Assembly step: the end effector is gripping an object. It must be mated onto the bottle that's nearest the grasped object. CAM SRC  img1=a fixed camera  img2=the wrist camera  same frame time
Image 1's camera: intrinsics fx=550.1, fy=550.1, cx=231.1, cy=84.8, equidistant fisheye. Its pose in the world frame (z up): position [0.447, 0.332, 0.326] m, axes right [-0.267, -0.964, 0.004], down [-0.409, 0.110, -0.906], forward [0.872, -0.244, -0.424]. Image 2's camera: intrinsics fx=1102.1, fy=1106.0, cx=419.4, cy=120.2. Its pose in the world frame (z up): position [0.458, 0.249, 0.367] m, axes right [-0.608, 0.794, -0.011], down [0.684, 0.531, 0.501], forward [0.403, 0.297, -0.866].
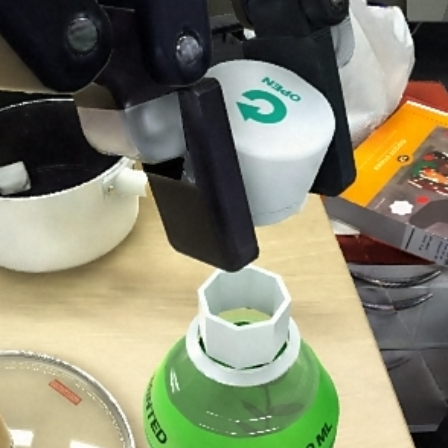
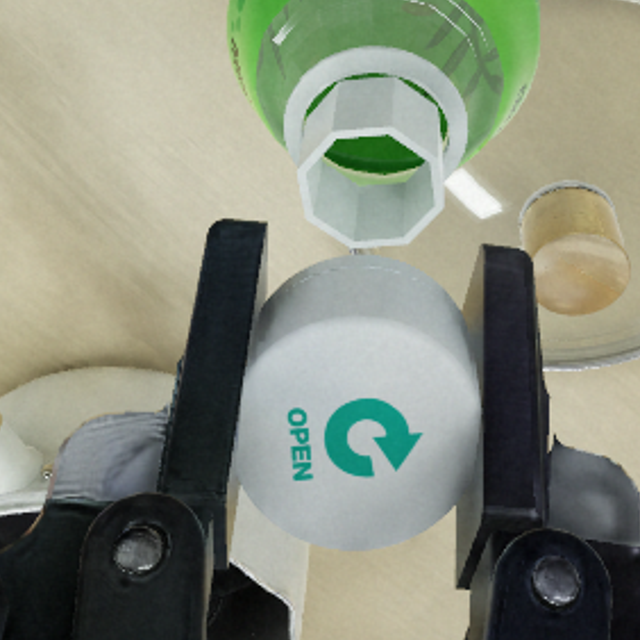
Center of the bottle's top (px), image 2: (371, 190)
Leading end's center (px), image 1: (242, 173)
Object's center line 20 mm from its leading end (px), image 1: (265, 106)
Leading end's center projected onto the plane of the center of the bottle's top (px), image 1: (240, 294)
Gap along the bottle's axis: 39 mm
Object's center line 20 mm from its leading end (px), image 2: (357, 435)
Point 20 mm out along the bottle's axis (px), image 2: (364, 266)
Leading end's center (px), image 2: (360, 360)
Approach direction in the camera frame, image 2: [0.01, -0.50, 0.87]
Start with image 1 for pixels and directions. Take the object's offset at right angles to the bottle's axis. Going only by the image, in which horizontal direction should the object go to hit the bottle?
Rightward
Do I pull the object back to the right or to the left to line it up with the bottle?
right
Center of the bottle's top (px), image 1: (243, 295)
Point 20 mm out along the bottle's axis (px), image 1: (245, 239)
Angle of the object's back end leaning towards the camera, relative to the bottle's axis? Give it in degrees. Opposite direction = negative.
12.5
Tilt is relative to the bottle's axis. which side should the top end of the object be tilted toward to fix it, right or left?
left
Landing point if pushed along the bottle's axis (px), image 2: (374, 194)
